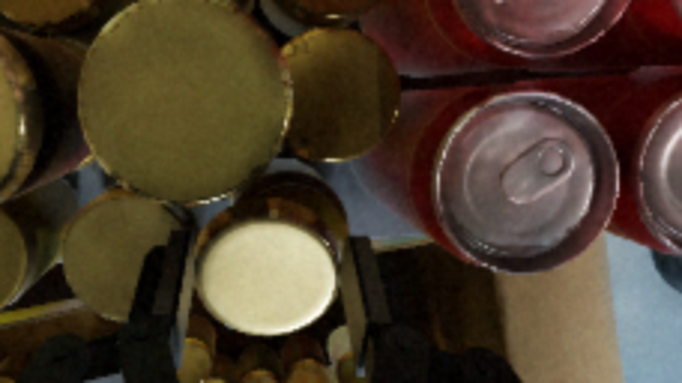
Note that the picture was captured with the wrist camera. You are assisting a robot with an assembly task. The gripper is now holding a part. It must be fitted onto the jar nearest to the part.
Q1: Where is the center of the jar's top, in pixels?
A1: (293, 246)

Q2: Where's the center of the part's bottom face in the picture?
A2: (266, 260)

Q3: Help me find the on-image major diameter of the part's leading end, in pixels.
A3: 146 px

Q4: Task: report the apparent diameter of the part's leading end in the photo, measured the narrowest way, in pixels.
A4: 122 px

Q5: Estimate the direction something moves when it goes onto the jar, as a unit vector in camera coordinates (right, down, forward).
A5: [0.00, -0.10, 1.00]

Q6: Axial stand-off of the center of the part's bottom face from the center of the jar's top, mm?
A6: Can't tell exactly at this size: about 0 to 23 mm. A closer look would settle it.

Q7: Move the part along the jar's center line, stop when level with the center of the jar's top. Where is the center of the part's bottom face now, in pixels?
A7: (265, 250)

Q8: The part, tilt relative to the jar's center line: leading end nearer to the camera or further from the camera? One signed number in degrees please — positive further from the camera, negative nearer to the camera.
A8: -16.6

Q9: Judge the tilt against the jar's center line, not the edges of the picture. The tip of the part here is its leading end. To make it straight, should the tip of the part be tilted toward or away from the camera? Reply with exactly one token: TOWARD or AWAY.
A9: AWAY

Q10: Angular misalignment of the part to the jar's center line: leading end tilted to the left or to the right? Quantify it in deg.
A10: Right, 5.4°
